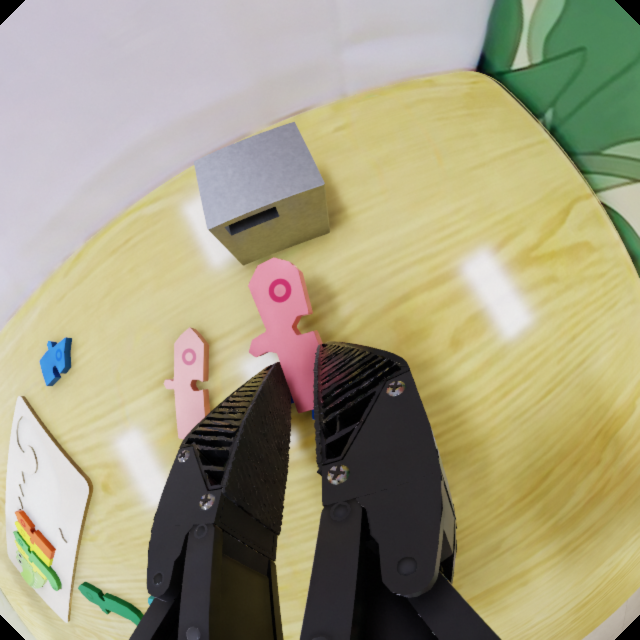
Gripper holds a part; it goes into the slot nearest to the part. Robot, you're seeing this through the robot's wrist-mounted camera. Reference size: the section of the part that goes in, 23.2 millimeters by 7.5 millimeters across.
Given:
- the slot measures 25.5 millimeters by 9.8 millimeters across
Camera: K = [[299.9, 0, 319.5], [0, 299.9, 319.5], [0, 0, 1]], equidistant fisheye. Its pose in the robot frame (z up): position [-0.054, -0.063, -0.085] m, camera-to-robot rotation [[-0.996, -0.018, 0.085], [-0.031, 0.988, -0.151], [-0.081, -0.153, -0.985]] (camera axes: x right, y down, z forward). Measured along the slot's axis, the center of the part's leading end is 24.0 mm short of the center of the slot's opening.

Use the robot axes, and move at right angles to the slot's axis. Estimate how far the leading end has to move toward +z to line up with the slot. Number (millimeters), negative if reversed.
-2
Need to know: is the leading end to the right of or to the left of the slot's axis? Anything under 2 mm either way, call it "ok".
ok
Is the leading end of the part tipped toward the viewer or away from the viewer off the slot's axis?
toward
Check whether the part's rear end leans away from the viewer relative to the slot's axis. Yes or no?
yes
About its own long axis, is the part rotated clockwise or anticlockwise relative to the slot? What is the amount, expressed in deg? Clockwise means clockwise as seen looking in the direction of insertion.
anticlockwise, 10°
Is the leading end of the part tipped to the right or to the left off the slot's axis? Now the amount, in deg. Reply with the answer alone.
left, 1°
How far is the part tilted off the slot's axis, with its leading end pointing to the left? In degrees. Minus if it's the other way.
+1
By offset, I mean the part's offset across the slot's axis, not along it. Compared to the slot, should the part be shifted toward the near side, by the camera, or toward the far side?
Toward the far side, 2 mm.
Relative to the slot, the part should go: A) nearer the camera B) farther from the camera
B
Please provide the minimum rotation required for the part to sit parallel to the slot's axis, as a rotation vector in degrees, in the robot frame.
[6, 2, 0]
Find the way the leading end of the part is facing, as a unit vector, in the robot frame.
[0.37, -0.92, 0.11]
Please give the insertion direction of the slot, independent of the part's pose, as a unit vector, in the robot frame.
[0.37, -0.93, 0.00]
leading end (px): x=269, y=262
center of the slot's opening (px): x=252, y=221
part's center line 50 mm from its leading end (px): x=308, y=371
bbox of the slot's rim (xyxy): [224, 206, 279, 235]
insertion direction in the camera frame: [-0.34, -0.93, 0.17]
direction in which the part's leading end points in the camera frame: [-0.34, -0.94, 0.06]
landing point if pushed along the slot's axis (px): x=254, y=218
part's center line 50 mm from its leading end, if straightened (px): x=306, y=372
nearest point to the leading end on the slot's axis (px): x=266, y=265
